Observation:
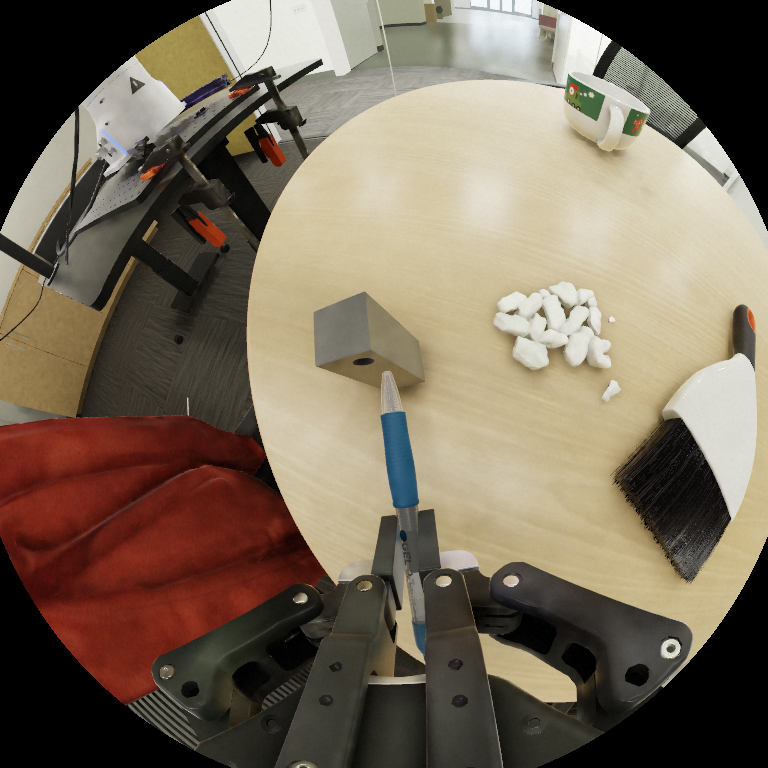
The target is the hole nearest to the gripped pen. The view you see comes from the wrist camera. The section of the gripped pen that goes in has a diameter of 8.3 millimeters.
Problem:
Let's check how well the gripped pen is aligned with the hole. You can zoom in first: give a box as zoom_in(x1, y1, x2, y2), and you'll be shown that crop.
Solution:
zoom_in(330, 350, 430, 450)
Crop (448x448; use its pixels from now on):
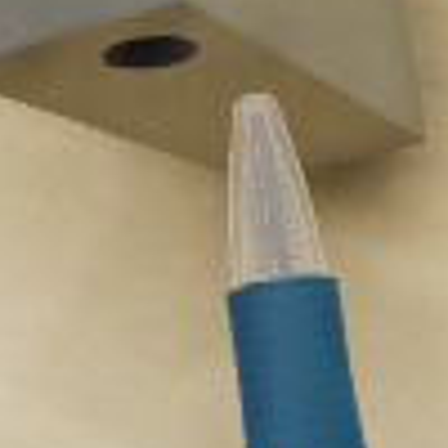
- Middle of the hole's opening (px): [150, 53]
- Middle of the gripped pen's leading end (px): [253, 98]
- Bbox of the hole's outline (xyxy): [101, 36, 198, 69]
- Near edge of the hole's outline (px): [146, 37]
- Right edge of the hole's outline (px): [199, 47]
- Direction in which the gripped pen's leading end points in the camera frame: [-0.15, -0.96, 0.23]
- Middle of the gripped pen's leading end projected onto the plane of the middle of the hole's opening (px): [247, 52]
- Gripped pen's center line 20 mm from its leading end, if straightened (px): [279, 302]
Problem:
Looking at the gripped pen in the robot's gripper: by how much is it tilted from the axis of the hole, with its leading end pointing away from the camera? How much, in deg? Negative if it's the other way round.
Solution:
-1
